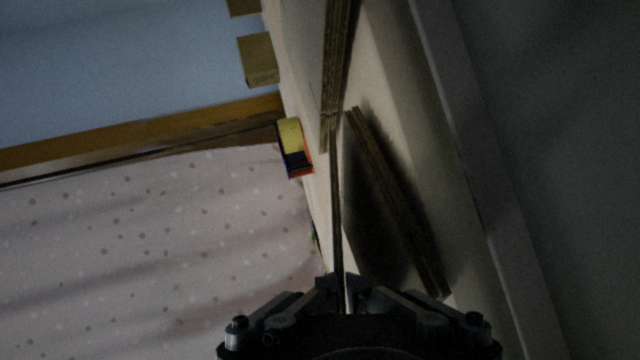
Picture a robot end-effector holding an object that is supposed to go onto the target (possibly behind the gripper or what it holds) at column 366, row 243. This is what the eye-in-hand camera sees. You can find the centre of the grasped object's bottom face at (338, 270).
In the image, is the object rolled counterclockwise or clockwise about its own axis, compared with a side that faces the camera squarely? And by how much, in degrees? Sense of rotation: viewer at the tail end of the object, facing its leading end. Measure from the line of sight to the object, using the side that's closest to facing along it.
22 degrees counterclockwise
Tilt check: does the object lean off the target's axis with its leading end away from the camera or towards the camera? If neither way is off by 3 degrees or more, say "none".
Towards
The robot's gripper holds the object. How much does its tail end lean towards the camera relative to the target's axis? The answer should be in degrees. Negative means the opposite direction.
-5
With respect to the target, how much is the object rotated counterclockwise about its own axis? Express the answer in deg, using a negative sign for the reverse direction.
3
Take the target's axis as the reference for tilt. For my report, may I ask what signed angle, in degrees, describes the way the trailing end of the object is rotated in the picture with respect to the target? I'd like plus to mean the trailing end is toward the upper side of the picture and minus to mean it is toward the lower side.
+14°
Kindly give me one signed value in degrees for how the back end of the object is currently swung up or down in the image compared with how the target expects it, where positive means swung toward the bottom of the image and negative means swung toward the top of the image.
-14°
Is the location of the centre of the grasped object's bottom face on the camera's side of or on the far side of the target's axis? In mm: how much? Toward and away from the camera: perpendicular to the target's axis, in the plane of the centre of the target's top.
Hard to tell from this view: probably between 21 mm to the camera's side and 1 mm to the camera's side. I'd look again from closer, or from another side.
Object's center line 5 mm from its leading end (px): (333, 270)
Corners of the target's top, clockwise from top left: (343, 110), (430, 300), (385, 349), (339, 218)
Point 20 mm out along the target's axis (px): (348, 248)
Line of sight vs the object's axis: 88 degrees
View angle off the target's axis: 78 degrees
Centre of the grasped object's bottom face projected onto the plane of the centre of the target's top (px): (374, 260)
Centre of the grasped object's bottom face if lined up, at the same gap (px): (332, 252)
